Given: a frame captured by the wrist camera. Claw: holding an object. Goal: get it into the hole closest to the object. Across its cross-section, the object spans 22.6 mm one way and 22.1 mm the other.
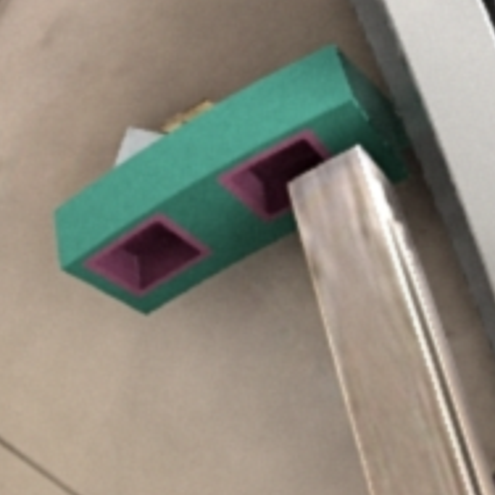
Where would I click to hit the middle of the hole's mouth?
(286, 178)

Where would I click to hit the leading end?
(341, 185)

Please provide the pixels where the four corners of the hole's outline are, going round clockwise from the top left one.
(228, 178), (304, 137), (341, 179), (269, 215)

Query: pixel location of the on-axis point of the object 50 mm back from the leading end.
(382, 316)

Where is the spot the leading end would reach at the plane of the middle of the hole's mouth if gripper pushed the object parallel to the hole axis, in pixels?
(334, 163)

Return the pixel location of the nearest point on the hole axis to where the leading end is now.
(292, 200)

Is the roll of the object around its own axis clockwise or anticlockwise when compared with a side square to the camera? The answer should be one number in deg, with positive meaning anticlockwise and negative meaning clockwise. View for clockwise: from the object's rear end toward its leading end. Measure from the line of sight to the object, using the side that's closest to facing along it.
+17

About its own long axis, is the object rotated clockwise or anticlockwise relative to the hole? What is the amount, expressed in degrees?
anticlockwise, 3 deg

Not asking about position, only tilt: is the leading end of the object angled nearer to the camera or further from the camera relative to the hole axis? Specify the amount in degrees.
further, 5 deg

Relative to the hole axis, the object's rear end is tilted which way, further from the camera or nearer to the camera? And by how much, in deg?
nearer, 5 deg

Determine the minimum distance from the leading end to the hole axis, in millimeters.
13.8 mm
